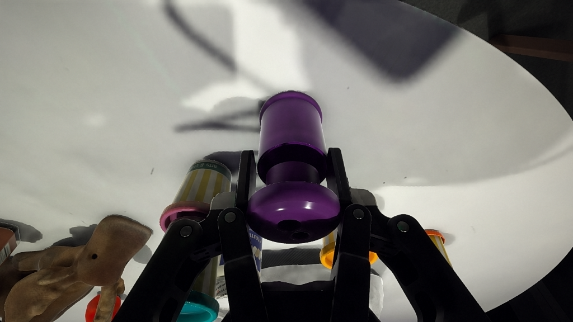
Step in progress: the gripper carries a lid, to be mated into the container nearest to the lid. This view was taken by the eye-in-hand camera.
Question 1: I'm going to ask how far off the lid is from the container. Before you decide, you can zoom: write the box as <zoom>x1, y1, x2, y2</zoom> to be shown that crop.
<zoom>220, 80, 370, 230</zoom>
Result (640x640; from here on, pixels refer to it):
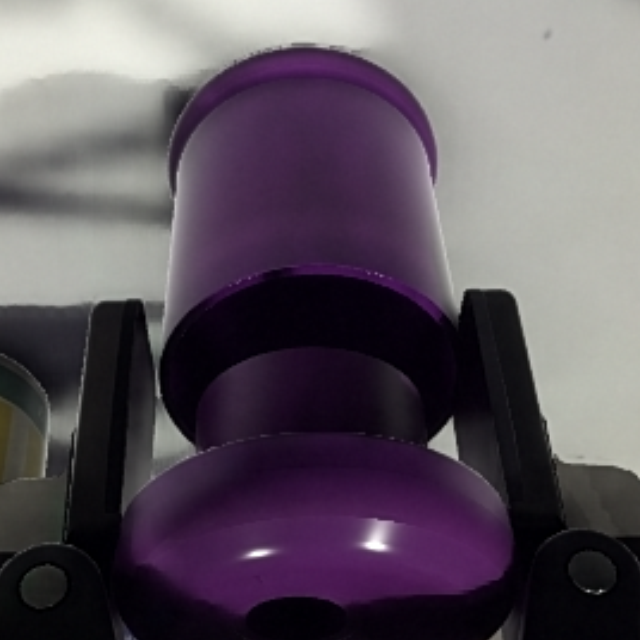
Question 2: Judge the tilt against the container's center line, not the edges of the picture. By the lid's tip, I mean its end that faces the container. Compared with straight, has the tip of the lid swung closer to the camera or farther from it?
closer
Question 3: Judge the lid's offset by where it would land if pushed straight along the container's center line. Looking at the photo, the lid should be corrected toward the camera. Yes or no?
No
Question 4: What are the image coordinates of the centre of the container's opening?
(312, 384)
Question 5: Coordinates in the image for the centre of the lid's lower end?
(310, 419)
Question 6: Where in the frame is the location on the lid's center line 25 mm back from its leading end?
(315, 598)
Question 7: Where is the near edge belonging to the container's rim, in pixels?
(307, 274)
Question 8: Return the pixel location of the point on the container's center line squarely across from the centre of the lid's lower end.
(315, 444)
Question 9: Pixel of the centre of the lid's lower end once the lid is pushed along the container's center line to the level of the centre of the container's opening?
(307, 359)
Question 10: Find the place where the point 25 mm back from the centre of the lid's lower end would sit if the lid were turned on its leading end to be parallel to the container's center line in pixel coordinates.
(317, 585)
